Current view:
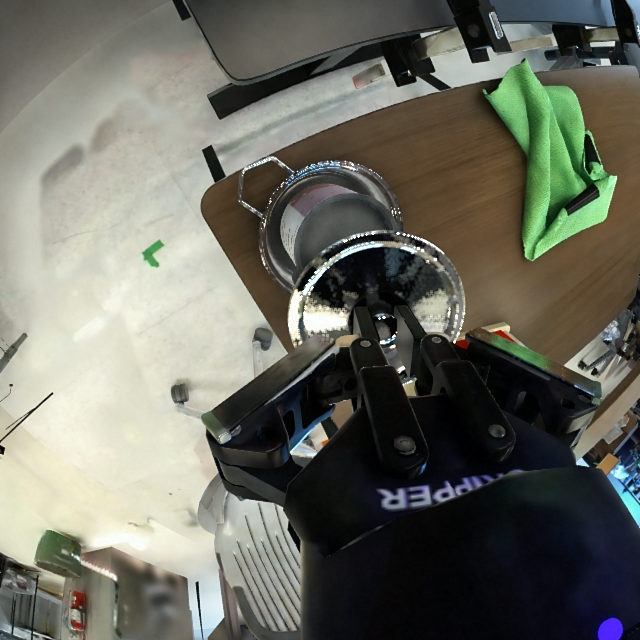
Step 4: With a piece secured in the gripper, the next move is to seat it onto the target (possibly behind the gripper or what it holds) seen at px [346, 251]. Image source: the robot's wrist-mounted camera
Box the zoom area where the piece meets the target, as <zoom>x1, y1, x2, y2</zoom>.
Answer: <zoom>240, 130, 570, 460</zoom>
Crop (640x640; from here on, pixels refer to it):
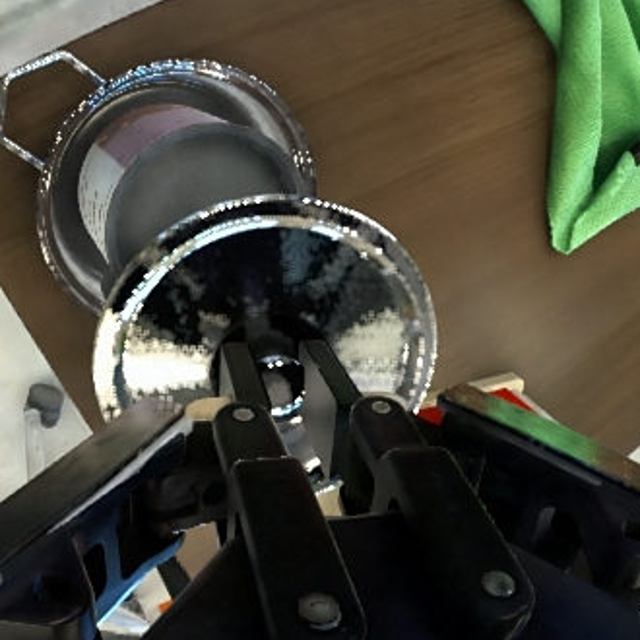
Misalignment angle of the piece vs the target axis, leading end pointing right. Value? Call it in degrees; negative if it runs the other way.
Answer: 14
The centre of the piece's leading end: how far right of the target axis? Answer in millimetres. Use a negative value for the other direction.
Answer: 9.5
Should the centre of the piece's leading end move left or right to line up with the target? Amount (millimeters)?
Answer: 9.5 mm left
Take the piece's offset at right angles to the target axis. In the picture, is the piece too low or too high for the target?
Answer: It's too low in the picture.
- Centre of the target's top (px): [205, 235]
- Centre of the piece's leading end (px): [269, 365]
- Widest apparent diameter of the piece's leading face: 299 px
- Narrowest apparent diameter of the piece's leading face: 260 px
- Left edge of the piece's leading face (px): [117, 366]
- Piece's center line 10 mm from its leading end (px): [275, 383]
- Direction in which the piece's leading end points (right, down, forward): [-0.01, -0.48, 0.88]
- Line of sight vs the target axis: 26°
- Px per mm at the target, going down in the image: 3.2
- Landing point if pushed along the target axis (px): [230, 319]
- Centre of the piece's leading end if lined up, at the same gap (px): [245, 272]
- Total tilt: 14°
